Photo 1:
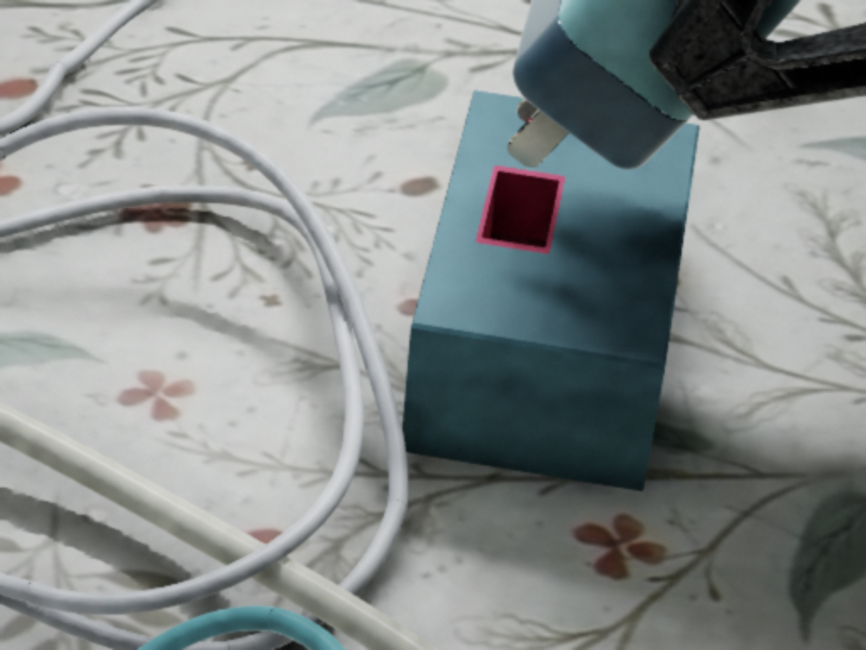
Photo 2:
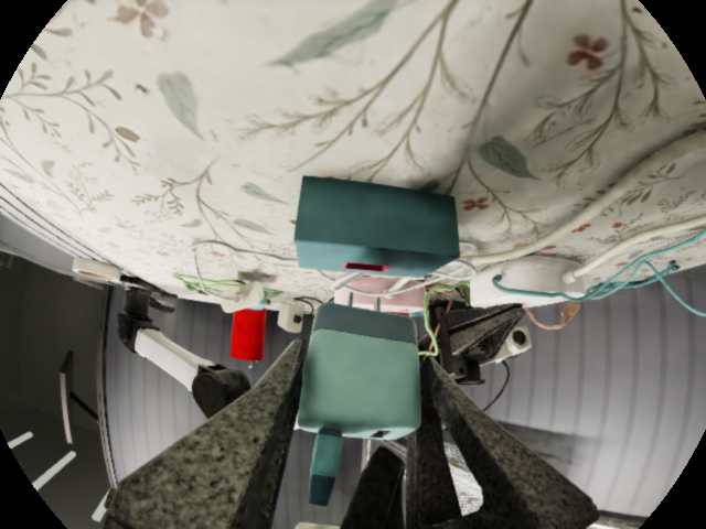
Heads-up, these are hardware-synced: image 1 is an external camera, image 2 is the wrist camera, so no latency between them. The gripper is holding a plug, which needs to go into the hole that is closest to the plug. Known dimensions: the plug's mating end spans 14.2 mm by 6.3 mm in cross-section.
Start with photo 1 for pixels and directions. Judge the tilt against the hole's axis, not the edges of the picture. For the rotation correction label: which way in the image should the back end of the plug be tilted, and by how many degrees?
Left, 32°

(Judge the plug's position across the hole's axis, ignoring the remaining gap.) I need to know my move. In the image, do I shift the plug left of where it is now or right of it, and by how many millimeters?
Right of it, 1 mm

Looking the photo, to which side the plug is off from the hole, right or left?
Left

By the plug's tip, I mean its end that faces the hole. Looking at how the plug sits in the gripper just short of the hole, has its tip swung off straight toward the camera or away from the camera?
Its tip has swung 5° toward the camera.

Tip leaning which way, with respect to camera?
Toward the camera.
